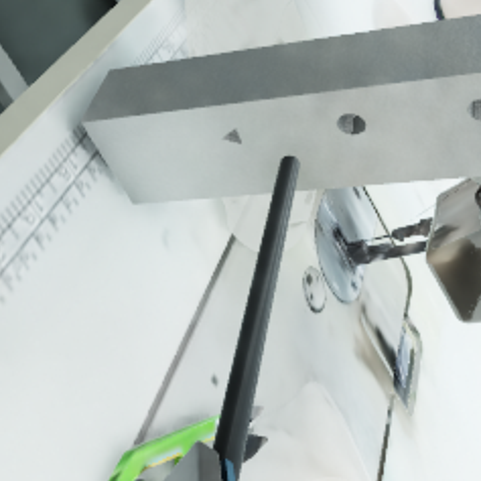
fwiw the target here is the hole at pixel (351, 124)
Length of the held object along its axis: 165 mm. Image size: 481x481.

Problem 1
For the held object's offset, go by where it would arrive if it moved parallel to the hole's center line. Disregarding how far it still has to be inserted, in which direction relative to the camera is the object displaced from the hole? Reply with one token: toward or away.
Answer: away

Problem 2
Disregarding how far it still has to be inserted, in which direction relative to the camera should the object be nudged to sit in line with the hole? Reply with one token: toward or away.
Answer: toward

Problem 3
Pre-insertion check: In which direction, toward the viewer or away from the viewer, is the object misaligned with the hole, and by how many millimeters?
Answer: Away from the viewer, 2.6 mm

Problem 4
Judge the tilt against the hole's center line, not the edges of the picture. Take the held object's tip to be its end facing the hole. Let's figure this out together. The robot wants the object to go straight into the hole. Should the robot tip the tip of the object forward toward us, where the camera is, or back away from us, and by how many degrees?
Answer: Forward toward us, 13 degrees.

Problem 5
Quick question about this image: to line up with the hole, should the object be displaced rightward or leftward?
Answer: It should be displaced rightward.

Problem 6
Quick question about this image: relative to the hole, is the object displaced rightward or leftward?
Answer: It's displaced leftward.
